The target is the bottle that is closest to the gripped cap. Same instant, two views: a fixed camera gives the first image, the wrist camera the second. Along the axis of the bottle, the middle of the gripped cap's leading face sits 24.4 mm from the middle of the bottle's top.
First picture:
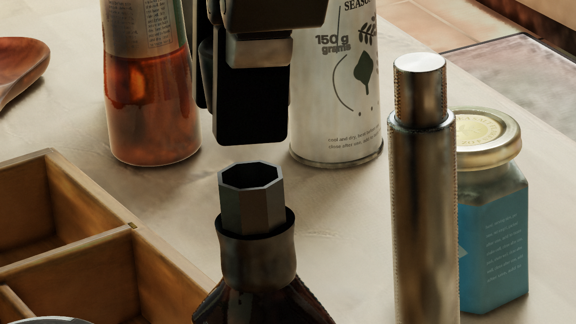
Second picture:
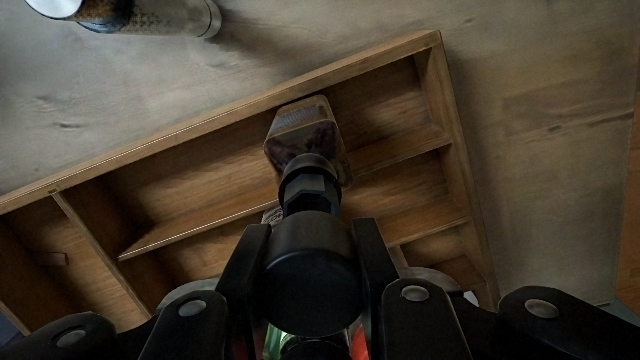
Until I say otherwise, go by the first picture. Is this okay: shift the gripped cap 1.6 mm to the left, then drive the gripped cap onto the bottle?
Yes. It's already straight, so go ahead.
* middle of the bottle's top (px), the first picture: x=249, y=175
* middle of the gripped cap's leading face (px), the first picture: x=248, y=103
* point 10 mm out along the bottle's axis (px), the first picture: x=247, y=146
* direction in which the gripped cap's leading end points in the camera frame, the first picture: [0.07, 0.90, 0.43]
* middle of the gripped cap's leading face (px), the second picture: x=311, y=249
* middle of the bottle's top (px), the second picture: x=310, y=215
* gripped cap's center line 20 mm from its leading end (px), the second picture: x=311, y=296
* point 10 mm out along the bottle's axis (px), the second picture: x=311, y=229
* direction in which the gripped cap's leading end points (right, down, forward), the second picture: [-0.02, -0.37, 0.93]
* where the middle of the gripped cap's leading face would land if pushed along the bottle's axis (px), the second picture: x=310, y=211
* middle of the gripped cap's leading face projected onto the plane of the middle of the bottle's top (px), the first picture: x=254, y=174
